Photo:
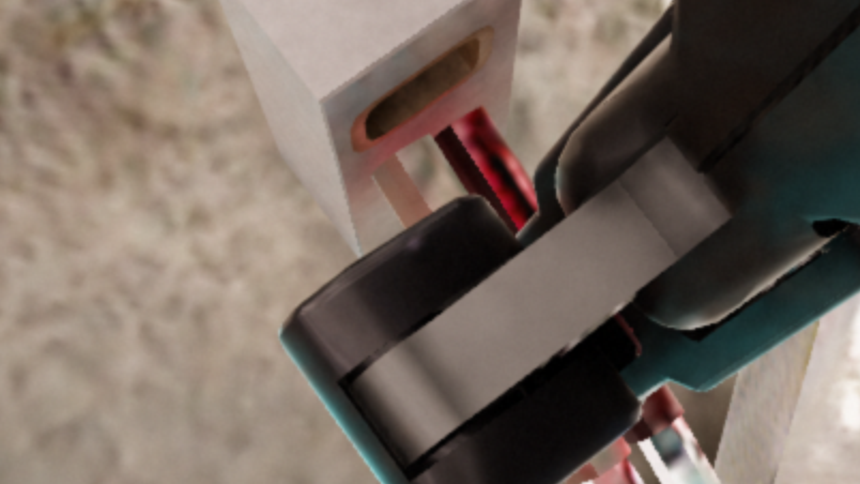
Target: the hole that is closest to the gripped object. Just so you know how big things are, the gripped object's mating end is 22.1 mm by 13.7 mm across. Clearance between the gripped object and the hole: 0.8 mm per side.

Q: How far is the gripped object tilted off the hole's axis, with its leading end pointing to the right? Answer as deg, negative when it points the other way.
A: 6
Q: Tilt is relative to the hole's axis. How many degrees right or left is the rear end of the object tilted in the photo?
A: 6° left.
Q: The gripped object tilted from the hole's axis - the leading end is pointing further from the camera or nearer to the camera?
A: nearer
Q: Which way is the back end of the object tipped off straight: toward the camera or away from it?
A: The back end is tipped away from the camera.
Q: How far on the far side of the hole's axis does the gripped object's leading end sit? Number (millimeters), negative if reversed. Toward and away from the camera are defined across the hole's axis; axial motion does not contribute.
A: 13.5
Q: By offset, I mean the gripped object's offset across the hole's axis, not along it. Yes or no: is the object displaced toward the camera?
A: No
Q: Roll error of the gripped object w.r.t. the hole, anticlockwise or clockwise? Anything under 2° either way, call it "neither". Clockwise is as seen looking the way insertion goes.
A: clockwise
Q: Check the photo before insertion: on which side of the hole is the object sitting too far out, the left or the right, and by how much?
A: The left, 4.7 mm
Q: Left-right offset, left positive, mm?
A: 4.7 mm
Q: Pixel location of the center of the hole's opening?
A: (422, 90)
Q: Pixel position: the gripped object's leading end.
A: (426, 139)
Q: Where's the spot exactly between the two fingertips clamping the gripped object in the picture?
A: (555, 356)
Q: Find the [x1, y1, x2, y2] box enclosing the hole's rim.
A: [364, 38, 480, 140]
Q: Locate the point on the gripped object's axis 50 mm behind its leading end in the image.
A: (581, 382)
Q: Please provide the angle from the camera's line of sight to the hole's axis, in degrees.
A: 72°
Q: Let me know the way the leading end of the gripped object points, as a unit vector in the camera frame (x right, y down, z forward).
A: [-0.54, -0.84, 0.03]
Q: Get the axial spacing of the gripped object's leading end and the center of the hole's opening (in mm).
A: 3.0 mm
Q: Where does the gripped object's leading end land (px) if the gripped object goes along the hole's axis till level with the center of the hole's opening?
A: (416, 126)
